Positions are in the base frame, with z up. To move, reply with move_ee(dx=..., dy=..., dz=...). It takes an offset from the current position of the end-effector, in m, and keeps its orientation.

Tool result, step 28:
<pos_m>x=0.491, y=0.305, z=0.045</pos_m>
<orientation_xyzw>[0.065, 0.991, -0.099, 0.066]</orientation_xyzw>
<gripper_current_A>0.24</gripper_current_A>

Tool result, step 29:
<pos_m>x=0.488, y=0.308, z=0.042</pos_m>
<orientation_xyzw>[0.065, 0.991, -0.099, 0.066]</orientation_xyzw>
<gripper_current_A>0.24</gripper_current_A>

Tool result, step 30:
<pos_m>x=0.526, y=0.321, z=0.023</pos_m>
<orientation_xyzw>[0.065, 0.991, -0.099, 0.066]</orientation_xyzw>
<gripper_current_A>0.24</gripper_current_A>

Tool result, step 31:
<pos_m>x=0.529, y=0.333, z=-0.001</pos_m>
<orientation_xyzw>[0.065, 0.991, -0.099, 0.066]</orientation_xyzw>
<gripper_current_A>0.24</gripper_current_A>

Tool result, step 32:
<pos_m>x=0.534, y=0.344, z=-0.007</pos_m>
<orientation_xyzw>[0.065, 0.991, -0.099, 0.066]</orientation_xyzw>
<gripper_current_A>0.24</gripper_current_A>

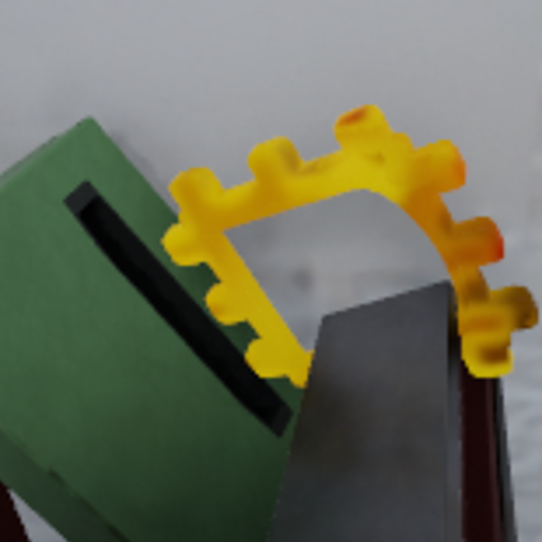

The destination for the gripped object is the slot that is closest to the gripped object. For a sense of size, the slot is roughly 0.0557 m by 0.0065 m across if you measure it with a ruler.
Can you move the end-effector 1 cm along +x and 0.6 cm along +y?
move_ee(dx=0.010, dy=0.006, dz=0.000)
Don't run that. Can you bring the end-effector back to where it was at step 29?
move_ee(dx=-0.046, dy=-0.036, dz=0.049)
